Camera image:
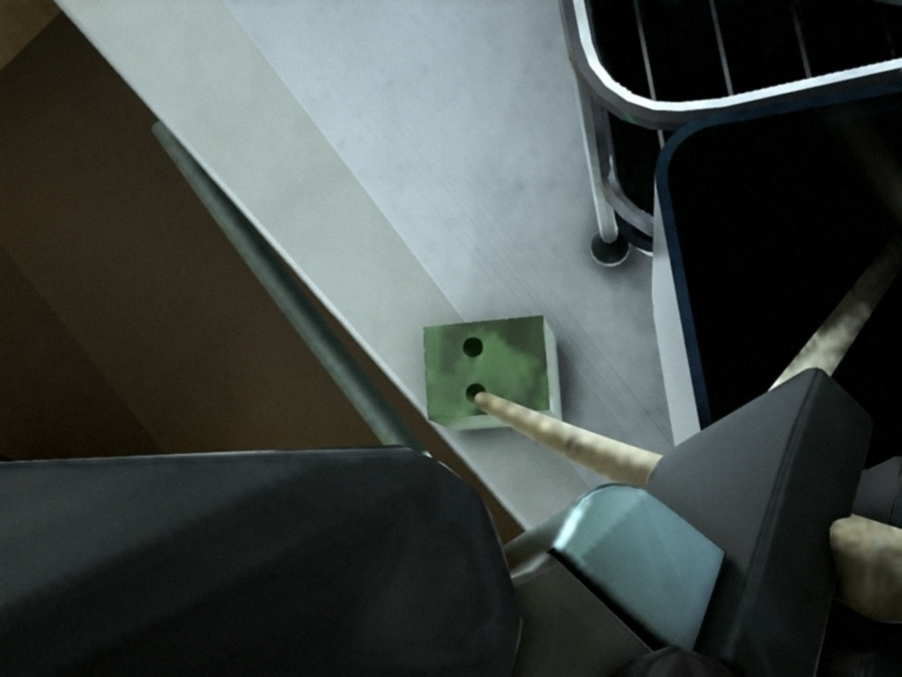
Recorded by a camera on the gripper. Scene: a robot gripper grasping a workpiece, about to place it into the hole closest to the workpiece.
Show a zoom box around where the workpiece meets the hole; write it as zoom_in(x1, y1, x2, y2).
zoom_in(440, 370, 540, 470)
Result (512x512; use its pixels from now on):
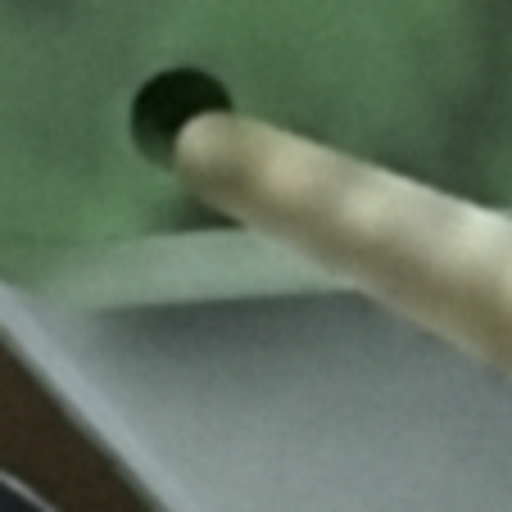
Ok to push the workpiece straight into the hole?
No. Tilt the workpiece's tail end 17° to the left and 10° toward the top of the picture, pivoting on its leading end. Shift the workpiece 2.5 mm to the left and 2.6 mm toward the top of the picture. Then guide it straight in.
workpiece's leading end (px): (216, 156)
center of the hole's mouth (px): (181, 120)
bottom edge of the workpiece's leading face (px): (215, 203)
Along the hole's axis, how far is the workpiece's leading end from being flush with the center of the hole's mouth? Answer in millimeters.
Can't tell exactly from nearly end-on: roughly 0 to 11 mm. A side view would settle it.
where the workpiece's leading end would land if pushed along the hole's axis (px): (221, 160)
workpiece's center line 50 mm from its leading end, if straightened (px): (54, 48)
